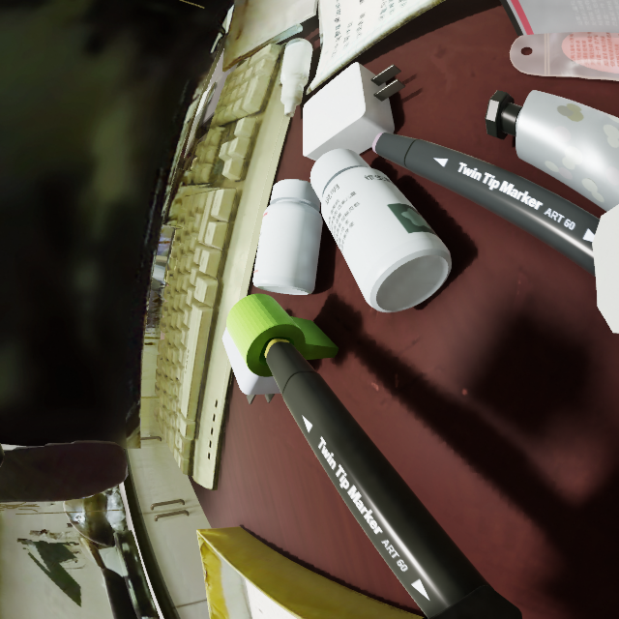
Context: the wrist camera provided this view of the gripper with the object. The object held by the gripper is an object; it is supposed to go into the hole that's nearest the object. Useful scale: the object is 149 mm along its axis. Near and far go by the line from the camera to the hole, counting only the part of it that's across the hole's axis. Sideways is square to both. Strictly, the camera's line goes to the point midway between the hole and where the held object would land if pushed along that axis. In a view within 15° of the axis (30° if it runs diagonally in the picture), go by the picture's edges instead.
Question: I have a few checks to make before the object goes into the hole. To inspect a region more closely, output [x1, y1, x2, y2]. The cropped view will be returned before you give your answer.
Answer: [210, 290, 360, 440]
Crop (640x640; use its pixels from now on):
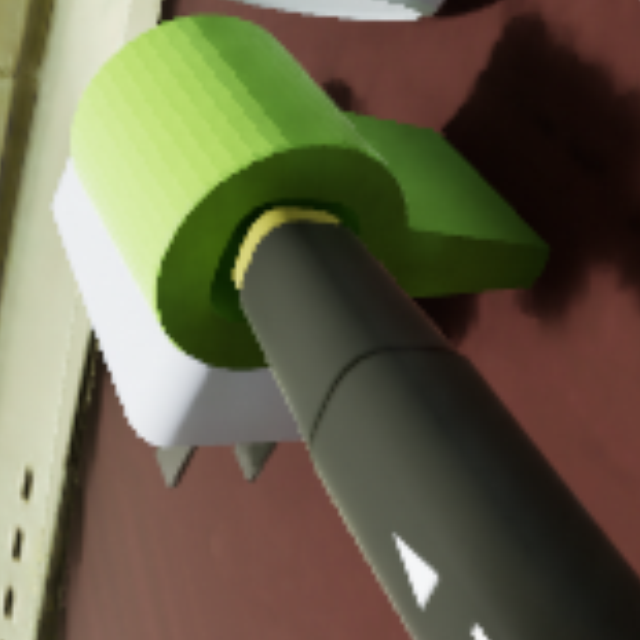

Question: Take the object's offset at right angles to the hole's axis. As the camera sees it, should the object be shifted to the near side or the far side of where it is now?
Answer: the far side

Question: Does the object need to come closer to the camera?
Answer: No.

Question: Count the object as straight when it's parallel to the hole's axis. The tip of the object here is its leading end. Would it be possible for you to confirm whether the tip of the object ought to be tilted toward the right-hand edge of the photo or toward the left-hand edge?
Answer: It ought to be tilted toward the left-hand edge.

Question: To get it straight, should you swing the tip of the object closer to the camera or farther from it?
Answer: closer

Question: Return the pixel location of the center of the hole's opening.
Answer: (286, 263)

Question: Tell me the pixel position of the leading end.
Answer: (287, 251)

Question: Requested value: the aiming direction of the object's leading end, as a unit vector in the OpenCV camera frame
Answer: [-0.43, -0.46, 0.77]

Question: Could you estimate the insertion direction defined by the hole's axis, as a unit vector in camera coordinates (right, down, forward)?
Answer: [-0.49, -0.49, 0.72]

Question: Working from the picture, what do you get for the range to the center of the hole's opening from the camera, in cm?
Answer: 13.8 cm

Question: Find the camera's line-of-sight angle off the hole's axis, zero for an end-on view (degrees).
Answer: 46°

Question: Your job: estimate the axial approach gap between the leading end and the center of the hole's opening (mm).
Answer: 1 mm

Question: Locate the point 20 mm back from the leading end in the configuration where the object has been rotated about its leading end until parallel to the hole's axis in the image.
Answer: (380, 377)

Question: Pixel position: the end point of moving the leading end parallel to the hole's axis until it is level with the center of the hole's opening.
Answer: (282, 244)

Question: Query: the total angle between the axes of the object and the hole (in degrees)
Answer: 5°
